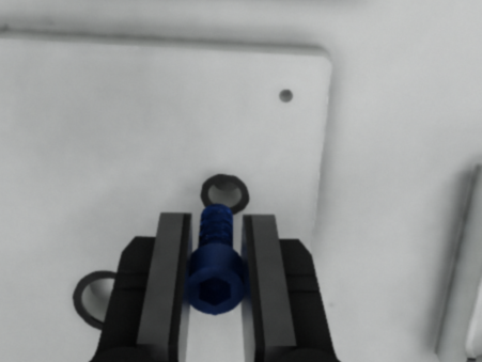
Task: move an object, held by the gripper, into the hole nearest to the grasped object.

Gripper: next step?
Tilt the object's tail end 4° left, pivoting on its leading end. Move the object 1 mm right and 2 mm closer to the camera. Then guide it straight in.
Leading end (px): (216, 216)
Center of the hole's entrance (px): (224, 195)
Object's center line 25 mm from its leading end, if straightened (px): (208, 278)
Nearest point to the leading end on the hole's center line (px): (223, 210)
